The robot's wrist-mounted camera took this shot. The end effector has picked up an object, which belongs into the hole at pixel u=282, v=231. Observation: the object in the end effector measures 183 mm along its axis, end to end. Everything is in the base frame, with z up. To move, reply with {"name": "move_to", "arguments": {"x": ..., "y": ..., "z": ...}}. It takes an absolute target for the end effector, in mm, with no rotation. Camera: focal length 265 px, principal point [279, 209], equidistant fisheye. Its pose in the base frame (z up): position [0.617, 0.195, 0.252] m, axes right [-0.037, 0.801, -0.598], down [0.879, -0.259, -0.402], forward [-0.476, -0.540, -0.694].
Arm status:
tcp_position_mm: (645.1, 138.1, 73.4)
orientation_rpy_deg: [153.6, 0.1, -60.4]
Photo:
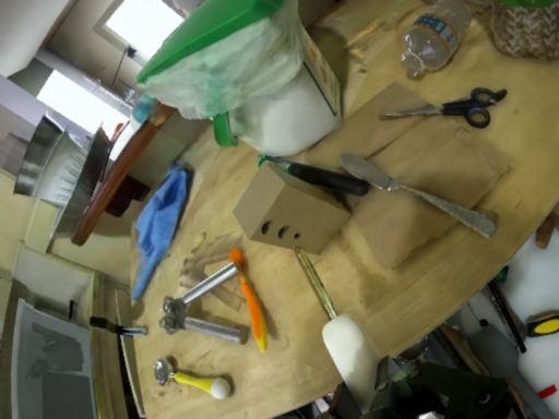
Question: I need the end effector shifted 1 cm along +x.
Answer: {"name": "move_to", "arguments": {"x": 655.1, "y": 138.1, "z": 73.4}}
